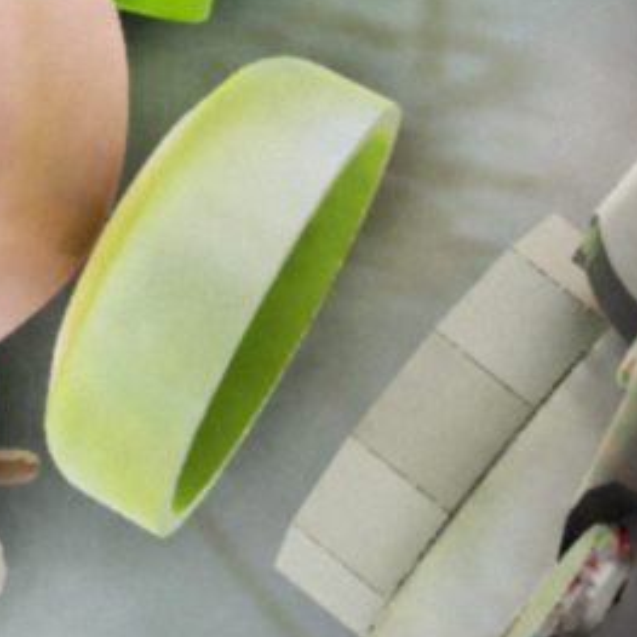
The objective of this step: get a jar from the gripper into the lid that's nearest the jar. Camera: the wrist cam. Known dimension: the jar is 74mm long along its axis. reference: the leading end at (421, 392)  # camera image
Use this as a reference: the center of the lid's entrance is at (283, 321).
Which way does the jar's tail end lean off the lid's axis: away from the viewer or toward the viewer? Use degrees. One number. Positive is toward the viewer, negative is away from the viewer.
5
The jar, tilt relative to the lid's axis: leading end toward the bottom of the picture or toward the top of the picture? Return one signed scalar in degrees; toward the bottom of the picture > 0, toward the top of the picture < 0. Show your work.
Leading end at (421, 392)
10 mm back along its center line: (516, 468)
If it were straight, that would be at (528, 450)
The difference has a component of 21.2 px toward the bottom of the picture
At about 12.17 px/mm, that's 21.2 / 12.17 = 1.7 mm
Its tail end leans asin(1.7 / 10) = 10° that way, so its leading end points toward the top of the picture
Final answer: -10
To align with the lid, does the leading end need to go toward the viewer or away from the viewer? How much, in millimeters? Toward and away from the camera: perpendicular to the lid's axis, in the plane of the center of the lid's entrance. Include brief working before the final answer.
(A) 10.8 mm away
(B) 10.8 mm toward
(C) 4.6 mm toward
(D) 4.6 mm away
Leading end at (421, 392), lid at (283, 321)
Gap along the axis ≈ 14.0 mm
Pushed straight in, it lands at (272, 310)
Its miss has a component of 15.1 px toward the viewer
Scale that way ≈ 1.4 px/mm
Offset = 15.1 / 1.4 = 10.8 mm
Final answer: A
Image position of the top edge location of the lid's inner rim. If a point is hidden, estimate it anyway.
(388, 130)
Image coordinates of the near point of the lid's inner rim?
(257, 308)
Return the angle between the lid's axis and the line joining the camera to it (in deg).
83
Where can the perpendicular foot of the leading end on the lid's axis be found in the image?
(422, 398)
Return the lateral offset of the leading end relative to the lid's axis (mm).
10.7
